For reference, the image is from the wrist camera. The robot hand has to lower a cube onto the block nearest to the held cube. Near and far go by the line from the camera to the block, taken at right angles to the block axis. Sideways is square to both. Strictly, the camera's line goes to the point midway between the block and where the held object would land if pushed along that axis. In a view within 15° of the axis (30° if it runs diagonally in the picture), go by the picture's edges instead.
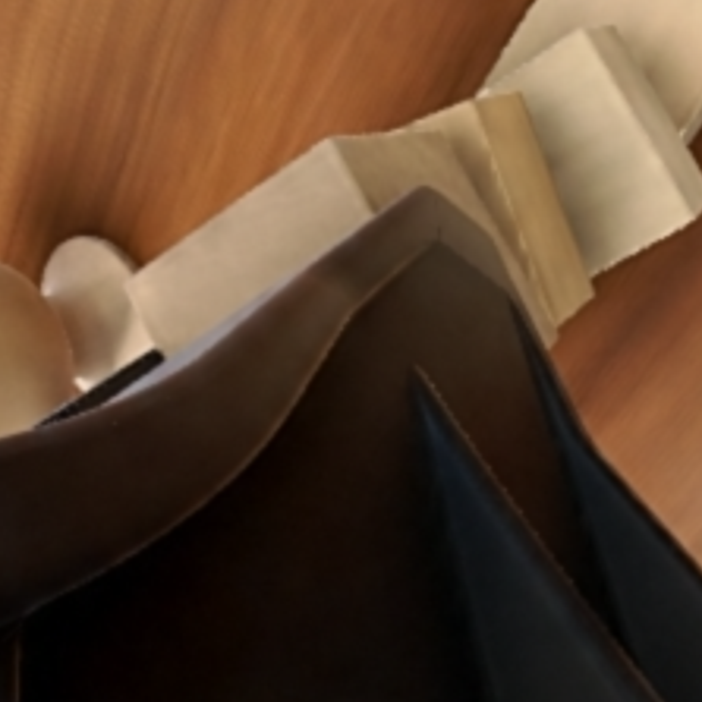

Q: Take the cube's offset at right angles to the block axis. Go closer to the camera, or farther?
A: Closer.
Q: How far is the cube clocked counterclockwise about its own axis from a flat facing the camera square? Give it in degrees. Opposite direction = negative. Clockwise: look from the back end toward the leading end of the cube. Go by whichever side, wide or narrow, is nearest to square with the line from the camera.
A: 3
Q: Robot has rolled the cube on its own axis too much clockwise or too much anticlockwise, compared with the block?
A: anticlockwise
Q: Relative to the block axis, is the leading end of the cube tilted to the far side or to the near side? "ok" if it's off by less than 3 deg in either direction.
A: far side
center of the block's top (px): [414, 248]
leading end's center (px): [400, 290]
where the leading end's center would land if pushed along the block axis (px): [411, 284]
